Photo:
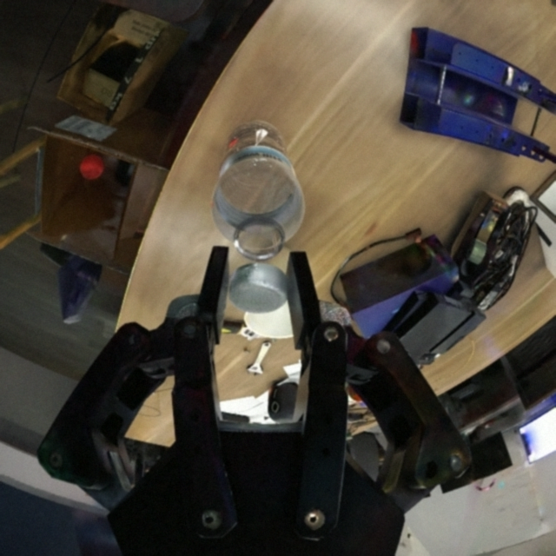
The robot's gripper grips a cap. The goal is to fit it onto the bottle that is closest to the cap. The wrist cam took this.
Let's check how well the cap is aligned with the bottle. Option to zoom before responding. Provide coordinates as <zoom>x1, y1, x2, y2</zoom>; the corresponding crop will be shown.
<zoom>190, 200, 340, 350</zoom>
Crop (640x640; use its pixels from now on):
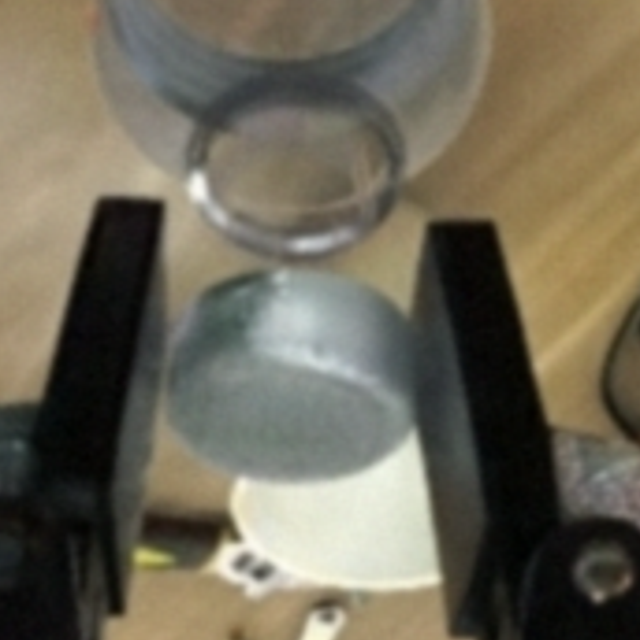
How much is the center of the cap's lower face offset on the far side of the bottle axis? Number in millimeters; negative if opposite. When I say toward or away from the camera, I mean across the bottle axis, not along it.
-4.1
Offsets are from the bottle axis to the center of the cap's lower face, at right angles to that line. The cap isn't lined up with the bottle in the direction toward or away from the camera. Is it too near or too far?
Too near
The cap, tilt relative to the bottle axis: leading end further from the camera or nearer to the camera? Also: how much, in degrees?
Nearer, 11.3°
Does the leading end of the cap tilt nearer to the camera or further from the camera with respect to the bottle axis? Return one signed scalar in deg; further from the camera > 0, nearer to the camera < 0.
-11.3
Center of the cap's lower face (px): (292, 342)
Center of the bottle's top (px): (292, 211)
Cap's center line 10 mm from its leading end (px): (292, 423)
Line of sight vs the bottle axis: 38.6°
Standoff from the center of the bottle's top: 27.7 mm
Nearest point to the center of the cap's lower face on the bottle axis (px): (296, 369)
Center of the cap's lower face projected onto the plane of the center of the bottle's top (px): (289, 185)
